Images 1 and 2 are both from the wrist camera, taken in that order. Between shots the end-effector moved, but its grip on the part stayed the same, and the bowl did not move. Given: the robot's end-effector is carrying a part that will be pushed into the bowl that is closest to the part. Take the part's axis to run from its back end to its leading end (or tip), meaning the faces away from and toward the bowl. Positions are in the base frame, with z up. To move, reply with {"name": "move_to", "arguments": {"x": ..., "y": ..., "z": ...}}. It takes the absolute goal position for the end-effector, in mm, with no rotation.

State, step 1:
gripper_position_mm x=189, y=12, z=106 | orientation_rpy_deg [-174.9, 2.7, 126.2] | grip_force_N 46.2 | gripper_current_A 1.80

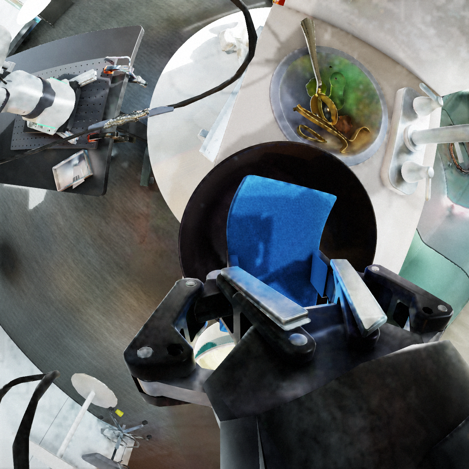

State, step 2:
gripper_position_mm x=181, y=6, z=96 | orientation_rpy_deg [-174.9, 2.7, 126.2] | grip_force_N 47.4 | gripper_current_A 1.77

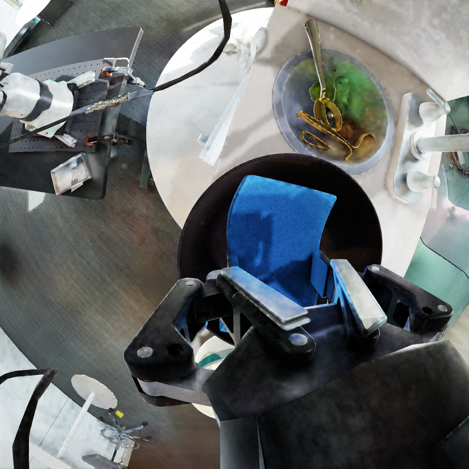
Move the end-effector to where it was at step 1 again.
{"name": "move_to", "arguments": {"x": 189, "y": 12, "z": 106}}

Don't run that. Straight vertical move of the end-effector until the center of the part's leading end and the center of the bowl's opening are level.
{"name": "move_to", "arguments": {"x": 181, "y": 6, "z": 93}}

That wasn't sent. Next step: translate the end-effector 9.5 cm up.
{"name": "move_to", "arguments": {"x": 181, "y": 6, "z": 191}}
